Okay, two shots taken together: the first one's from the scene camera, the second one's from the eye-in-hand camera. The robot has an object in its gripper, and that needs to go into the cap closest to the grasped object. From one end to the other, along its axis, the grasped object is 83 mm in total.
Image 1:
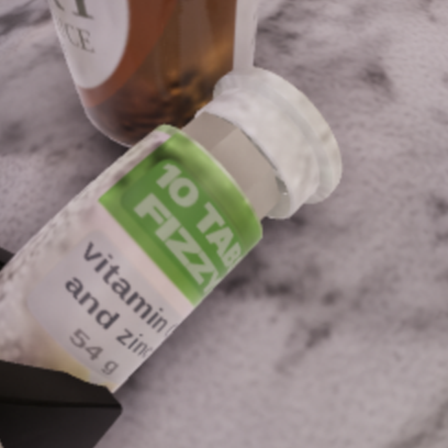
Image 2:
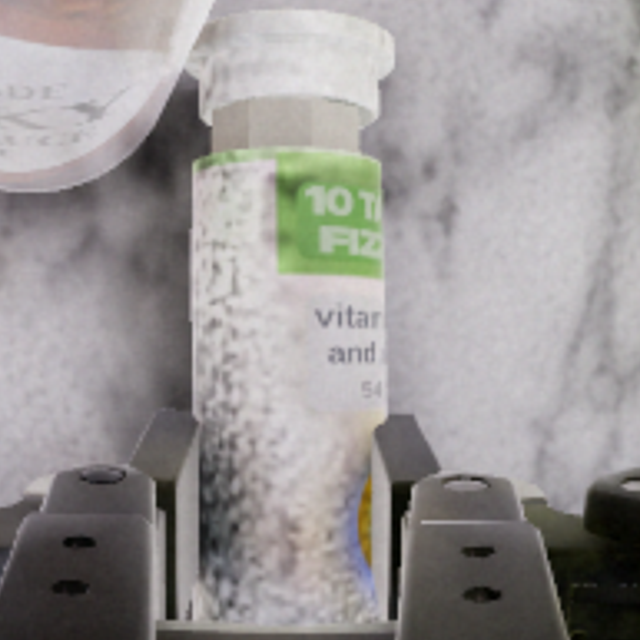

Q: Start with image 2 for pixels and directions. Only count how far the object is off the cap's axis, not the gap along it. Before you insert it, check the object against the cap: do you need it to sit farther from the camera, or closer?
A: Farther
